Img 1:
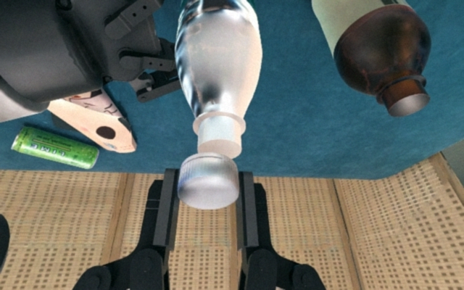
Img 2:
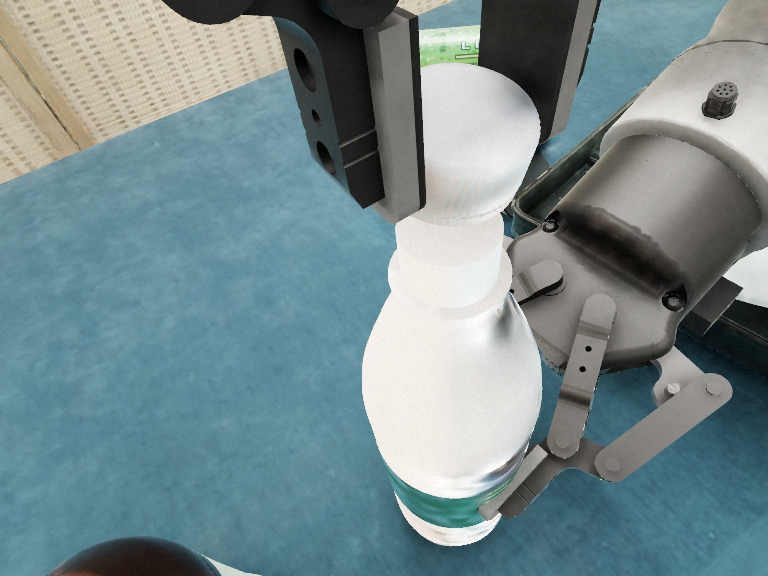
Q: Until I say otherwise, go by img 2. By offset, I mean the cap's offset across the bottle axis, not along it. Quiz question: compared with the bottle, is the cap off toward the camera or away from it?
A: Away from it

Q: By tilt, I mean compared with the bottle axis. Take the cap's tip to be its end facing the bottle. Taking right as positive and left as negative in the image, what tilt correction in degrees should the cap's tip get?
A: 7.9°

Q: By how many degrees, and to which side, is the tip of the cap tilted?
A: 7.9° to the left

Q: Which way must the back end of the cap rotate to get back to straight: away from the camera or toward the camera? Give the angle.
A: Away from the camera, 8.0°
